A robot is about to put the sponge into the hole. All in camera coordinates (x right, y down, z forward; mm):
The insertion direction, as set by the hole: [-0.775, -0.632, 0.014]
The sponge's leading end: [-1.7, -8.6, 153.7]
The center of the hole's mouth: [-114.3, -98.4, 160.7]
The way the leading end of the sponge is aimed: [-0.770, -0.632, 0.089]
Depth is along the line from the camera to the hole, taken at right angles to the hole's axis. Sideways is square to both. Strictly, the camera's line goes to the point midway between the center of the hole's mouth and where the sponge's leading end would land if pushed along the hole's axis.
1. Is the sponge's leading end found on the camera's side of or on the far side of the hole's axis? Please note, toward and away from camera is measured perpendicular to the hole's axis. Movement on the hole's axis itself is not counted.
camera's side

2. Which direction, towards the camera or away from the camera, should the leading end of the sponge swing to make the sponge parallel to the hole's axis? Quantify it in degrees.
4° towards

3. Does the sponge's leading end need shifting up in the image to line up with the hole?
no
